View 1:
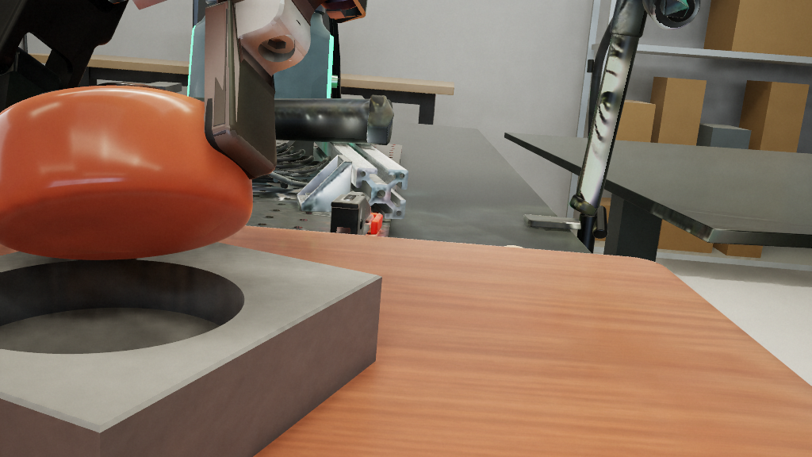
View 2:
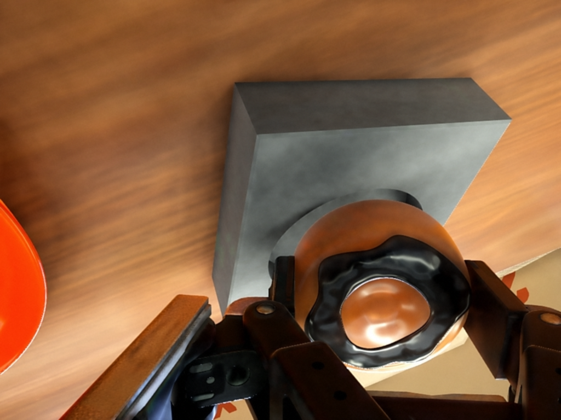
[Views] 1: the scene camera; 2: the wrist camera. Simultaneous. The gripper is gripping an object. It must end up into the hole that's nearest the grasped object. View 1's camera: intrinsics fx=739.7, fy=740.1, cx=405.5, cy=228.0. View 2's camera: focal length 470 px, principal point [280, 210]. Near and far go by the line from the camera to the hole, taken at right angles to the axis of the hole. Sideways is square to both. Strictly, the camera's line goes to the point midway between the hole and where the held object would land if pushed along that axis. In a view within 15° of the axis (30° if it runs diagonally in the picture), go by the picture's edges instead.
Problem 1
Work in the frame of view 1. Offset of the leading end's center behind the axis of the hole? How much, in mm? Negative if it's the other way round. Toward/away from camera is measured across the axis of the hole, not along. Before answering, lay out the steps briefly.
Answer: View 1: leading end at [125, 230], hole at [101, 298]
View 2: leading end at [371, 268], hole at [347, 247]
Let g be the gap along the axis, d the offset away from view 1's camera, and s the offset to the right in view 1
s ≈ 5.3 mm
In view 1 it looks 15.5 mm out along the axis: 0.95 g + 0.32 d = 15.5
In view 2 it looks 11.0 mm out along the axis: 0.86 g - 0.49 d - 0.11 s = 11.0
Solving: g = 15.3 mm, d = 3.1 mm
Answer: 3.1
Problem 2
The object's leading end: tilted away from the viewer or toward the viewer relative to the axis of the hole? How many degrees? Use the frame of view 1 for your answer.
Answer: 31 degrees toward
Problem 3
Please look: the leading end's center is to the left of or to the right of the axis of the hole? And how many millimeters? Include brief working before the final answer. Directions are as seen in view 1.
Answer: Leading end at [125, 230], hole at [101, 298]
Gap along the axis ≈ 15.3 mm
Pushed straight in, it lands at [125, 292]
Its miss has a component of 24.4 px to the right
Scale that way ≈ 4.57 px/mm
Offset = 24.4 / 4.57 = 5.3 mm
Answer: 5.3 mm right
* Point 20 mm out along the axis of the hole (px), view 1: [100, 213]
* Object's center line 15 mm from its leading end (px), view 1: [122, 170]
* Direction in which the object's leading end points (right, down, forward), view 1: [0.15, 0.96, -0.25]
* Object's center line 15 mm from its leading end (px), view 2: [377, 293]
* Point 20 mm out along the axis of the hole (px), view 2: [368, 289]
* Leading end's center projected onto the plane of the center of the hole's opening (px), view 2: [355, 237]
